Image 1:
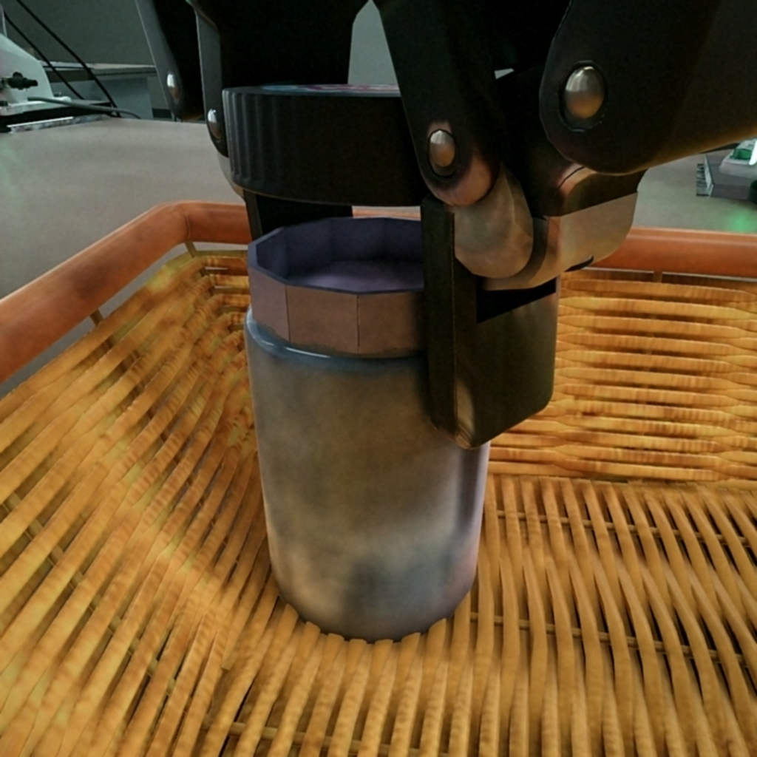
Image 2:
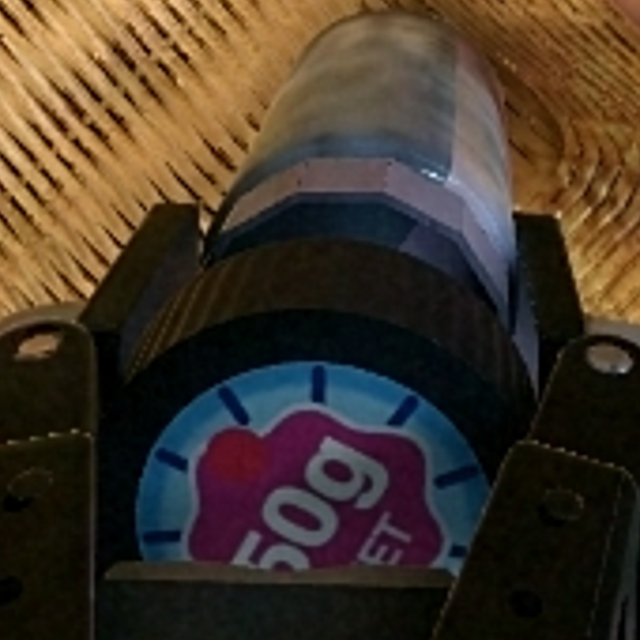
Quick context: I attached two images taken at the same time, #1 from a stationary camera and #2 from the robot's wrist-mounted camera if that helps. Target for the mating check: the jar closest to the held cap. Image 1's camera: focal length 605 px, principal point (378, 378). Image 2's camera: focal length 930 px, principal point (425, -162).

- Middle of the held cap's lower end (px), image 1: (386, 175)
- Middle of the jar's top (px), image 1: (373, 247)
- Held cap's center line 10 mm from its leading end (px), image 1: (386, 112)
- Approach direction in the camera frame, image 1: [-0.01, 0.87, 0.49]
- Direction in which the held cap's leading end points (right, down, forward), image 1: [0.00, 0.89, 0.46]
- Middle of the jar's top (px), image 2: (346, 346)
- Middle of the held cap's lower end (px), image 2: (329, 430)
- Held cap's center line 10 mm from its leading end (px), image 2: (317, 498)
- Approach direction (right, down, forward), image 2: [0.06, -0.12, 0.99]
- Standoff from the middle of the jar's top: 1.2 cm
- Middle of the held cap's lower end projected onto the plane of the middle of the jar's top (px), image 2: (343, 363)
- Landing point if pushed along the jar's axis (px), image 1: (385, 245)
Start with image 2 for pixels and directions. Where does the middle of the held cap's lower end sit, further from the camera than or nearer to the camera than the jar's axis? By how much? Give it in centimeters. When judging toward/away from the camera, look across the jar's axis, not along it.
Further, 0.2 cm
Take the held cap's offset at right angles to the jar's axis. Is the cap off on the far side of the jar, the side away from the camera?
Yes
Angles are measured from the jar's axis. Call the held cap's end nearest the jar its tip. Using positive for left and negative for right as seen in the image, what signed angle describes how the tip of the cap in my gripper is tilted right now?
2°
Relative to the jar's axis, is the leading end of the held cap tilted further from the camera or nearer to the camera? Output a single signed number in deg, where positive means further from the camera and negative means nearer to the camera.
-1
